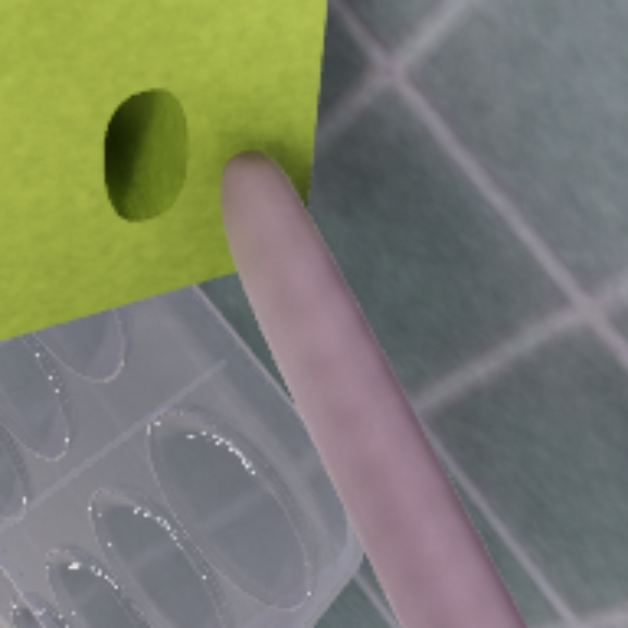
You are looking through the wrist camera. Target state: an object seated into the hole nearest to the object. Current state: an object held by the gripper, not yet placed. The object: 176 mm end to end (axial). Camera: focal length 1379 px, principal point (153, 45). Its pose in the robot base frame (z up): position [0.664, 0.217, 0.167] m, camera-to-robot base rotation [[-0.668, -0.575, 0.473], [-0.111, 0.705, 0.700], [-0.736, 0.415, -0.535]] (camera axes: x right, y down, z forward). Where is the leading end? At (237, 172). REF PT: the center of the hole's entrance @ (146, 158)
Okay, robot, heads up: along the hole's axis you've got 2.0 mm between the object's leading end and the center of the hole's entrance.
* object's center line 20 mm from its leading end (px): (312, 320)
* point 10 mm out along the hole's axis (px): (181, 231)
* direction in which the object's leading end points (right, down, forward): [-0.29, -0.60, 0.75]
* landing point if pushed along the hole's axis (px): (230, 159)

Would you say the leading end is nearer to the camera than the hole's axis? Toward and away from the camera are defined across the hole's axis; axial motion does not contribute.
no

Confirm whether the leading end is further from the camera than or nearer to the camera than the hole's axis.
further

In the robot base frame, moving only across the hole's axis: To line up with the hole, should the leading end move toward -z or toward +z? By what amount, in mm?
8 mm +z

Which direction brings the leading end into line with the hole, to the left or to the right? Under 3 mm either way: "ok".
left

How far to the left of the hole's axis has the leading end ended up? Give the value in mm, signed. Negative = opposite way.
-7

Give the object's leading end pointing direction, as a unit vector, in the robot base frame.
[0.89, 0.14, -0.43]

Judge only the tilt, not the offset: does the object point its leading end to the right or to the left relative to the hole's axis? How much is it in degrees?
1° right

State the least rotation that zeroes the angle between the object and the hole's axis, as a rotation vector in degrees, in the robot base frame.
[-1, -3, -3]

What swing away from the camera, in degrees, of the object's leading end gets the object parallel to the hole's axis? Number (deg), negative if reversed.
-4

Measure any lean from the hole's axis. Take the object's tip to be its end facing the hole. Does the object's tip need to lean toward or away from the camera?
It needs to lean toward the camera.
